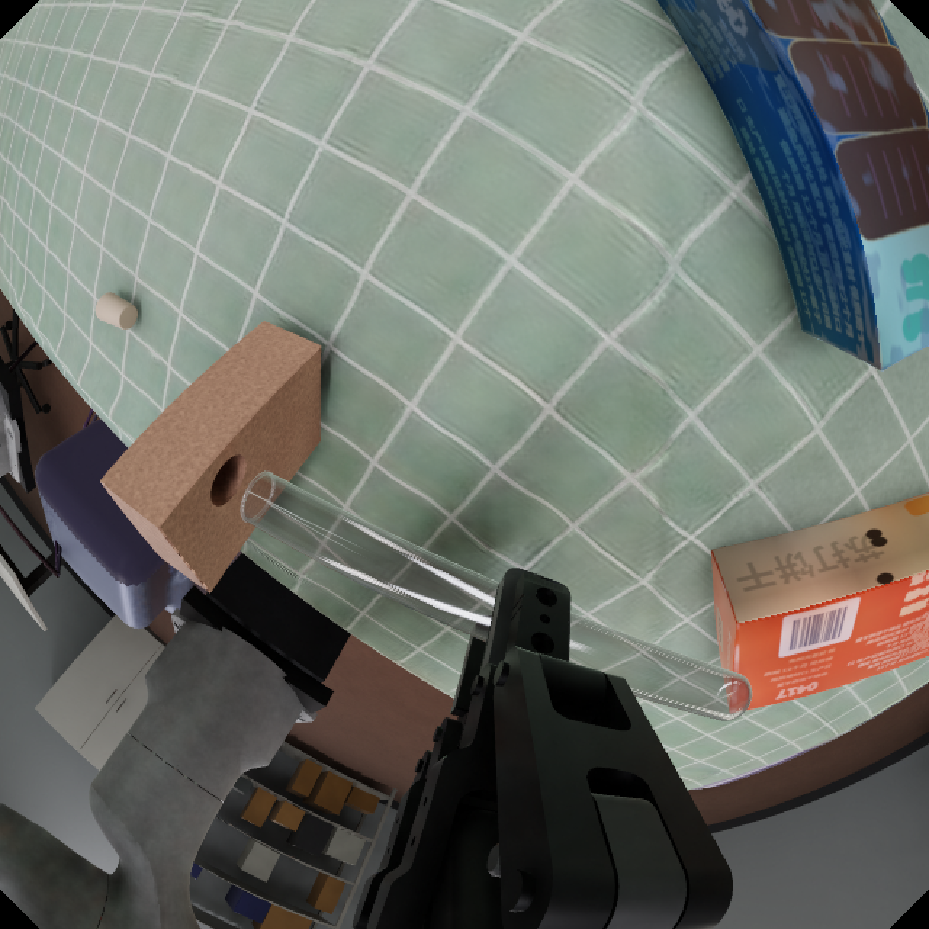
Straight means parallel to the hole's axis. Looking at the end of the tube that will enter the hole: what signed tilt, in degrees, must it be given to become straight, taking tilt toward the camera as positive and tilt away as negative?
4°
